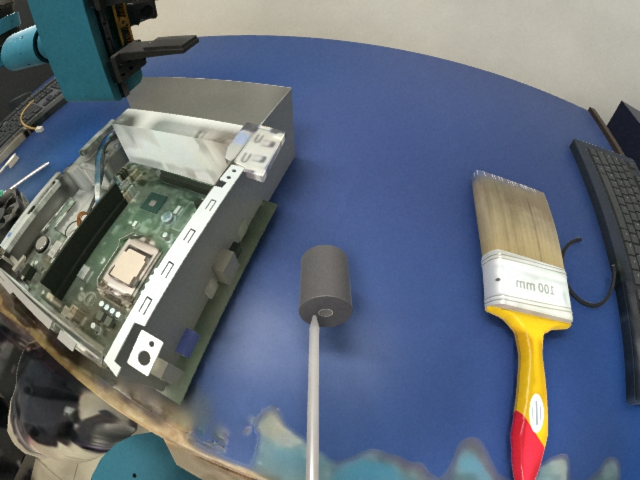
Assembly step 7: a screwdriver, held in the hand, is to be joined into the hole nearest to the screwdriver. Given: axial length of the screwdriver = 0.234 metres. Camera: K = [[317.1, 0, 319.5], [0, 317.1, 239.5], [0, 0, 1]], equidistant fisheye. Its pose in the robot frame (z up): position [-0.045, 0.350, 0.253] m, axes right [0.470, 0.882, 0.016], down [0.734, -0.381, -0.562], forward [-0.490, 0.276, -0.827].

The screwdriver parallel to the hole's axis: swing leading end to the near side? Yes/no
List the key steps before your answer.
If it were straight, the screwdriver would be seen about 55° from end-on
It's seen about 49° from end-on
Its rear end leans 55 - 49 = 6° to the near side, so its leading end points to the far side
=> yes

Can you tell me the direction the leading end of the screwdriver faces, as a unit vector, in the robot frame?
[-0.82, 0.46, -0.34]

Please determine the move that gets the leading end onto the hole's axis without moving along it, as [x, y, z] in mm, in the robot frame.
[3.6, 6.5, -0.4]

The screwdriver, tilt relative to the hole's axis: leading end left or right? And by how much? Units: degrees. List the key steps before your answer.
Leading end at [314, 315]
50 mm back along its center line: [312, 382]
If it were straight, that would be at [314, 385]
The difference has a component of 1.4 px left
At about 1.77 px/mm, that's 1.4 / 1.77 = 0.8 mm
Its rear end leans asin(0.8 / 50) = 1° that way, so its leading end points right
=> 1 deg right

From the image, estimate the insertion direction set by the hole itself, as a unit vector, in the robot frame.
[-0.85, 0.45, -0.25]

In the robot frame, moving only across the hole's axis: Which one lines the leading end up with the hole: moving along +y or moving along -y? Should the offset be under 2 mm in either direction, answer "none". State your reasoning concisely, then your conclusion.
Move right ≈ 7.4 mm, along [0.46, 0.89, 0.02]
Move to the far side ≈ 0.6 mm, along [0.23, -0.10, -0.97]
y: 7.4 × 0.89 + 0.6 × -0.1 = 6.5 mm
=> +y

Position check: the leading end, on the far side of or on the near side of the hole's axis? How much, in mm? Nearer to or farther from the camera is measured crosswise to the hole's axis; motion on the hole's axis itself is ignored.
0.6 mm to the near side
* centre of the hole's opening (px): [325, 312]
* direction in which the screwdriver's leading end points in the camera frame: [0.01, -0.58, 0.81]
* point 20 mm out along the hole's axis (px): [326, 338]
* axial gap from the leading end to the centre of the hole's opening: 2.9 mm
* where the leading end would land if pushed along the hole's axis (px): [314, 312]
